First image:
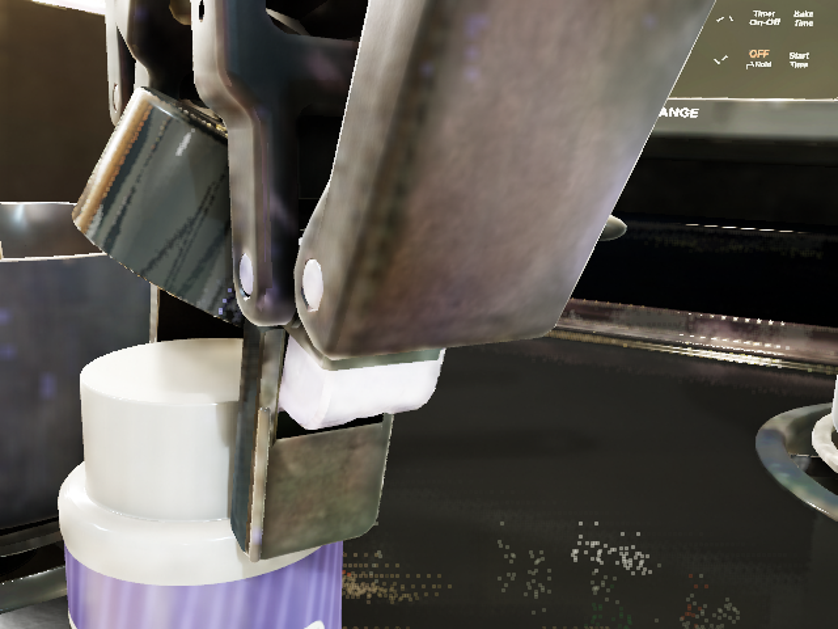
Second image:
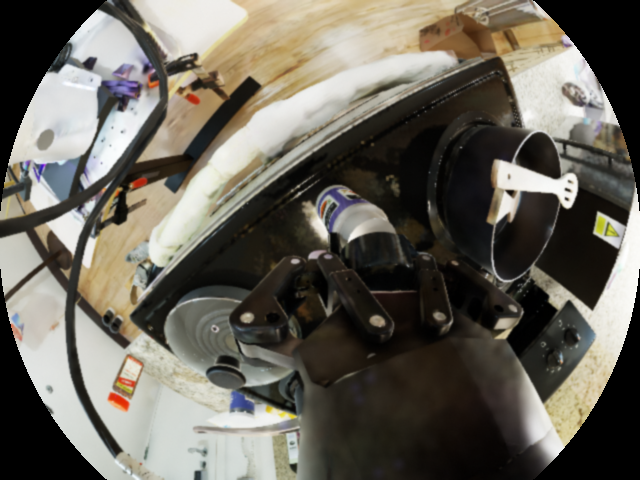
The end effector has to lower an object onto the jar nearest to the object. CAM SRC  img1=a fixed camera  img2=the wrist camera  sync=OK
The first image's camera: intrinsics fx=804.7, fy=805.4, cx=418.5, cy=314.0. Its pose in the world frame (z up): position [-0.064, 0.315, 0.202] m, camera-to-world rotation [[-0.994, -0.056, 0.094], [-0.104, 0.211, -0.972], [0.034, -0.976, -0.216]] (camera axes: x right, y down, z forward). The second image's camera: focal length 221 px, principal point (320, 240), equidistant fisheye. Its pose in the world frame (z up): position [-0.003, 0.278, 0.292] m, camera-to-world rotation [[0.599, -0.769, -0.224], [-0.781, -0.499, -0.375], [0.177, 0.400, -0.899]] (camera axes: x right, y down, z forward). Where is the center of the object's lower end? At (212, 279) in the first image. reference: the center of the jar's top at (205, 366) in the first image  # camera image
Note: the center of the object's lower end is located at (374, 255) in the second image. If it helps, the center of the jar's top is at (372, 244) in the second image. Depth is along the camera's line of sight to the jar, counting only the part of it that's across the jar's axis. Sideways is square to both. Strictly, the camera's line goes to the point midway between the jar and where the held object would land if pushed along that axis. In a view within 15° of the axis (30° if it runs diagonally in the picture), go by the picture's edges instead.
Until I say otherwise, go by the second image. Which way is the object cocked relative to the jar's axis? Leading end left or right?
Right

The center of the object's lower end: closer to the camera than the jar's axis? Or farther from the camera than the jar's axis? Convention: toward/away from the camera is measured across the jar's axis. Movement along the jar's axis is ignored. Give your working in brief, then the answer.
The second image: leading end at (374, 255), jar at (372, 244)
The first image: leading end at (212, 279), jar at (205, 366)
Let g be the gap along the axis, d the offset away from the second image's camera, and s the offset to the right in the second image
s ≈ -3.7 mm
In the second image it looks 5.9 mm out along the axis: 0.57 g + 0.82 d + 0.02 s = 5.9
In the first image it looks 13.6 mm out along the axis: 0.96 g + 0.24 d + 0.14 s = 13.6
Solving: g = 15.6 mm, d = -3.6 mm
Answer: Closer

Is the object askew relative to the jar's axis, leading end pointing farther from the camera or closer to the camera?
Closer
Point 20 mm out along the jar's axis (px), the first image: (202, 246)
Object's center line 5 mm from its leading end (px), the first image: (227, 251)
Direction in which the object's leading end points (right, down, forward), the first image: [-0.49, 0.86, 0.11]
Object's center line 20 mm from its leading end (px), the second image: (379, 282)
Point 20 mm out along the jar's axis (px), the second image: (384, 257)
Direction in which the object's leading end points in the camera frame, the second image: [0.01, -0.76, 0.65]
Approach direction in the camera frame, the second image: [-0.18, -0.40, 0.90]
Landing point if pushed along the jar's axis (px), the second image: (366, 245)
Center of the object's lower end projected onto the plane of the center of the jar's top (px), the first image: (214, 374)

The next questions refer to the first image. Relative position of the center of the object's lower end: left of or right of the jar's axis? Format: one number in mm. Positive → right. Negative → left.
1.4

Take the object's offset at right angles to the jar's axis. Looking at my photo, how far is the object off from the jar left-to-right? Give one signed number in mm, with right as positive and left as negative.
+1.4 mm
